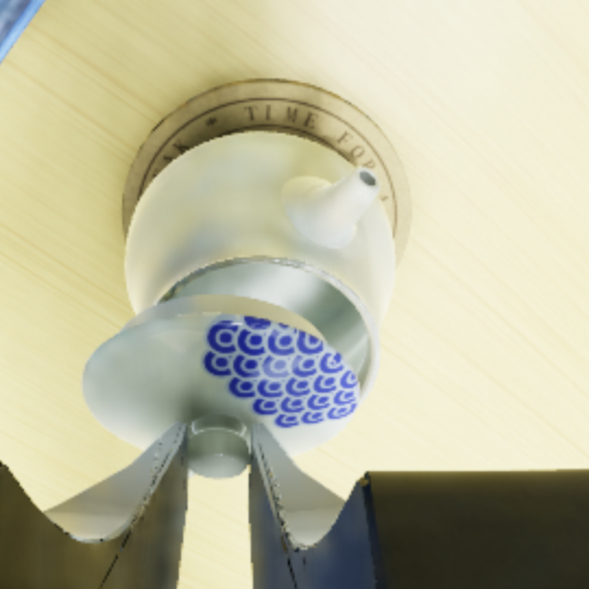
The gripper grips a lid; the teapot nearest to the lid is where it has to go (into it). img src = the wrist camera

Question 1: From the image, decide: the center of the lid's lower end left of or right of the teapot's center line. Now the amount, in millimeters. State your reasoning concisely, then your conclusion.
Leading end at x=221, y=361, teapot at x=260, y=363
Gap along the axis ≈ 11.8 mm
Pushed straight in, it lands at x=223, y=332
Its miss has a component of 37.5 px left
Scale that way ≈ 3.95 px/mm
Offset = 37.5 / 3.95 = 9.5 mm
So: Left, 9.5 mm
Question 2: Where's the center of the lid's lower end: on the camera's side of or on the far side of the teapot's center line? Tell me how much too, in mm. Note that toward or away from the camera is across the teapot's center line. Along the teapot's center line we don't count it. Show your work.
Leading end at x=221, y=361, teapot at x=260, y=363
Gap along the axis ≈ 11.8 mm
Pushed straight in, it lands at x=223, y=332
Its miss has a component of 29.7 px towards the camera
Scale that way ≈ 3.19 px/mm
Offset = 29.7 / 3.19 = 9.3 mm
So: Camera's side, 9.3 mm
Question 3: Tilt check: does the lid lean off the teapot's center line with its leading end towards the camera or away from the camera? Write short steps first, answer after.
Leading end at x=221, y=361
20 mm back along its center line: x=218, y=435
If it were straight, that would be at x=217, y=417
The difference has a component of 21.4 px away from the camera
At about 3.39 px/mm, that's 21.4 / 3.39 = 6.3 mm
Its tail end leans asin(6.3 / 20) = 18° that way, so its leading end points towards the camera
So: Towards
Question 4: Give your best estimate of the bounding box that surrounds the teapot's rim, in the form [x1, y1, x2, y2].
[147, 264, 371, 444]
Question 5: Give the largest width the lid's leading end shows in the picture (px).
218 px
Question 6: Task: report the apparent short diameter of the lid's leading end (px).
124 px
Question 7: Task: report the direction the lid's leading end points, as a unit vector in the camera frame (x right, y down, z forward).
[0.00, -0.82, 0.58]
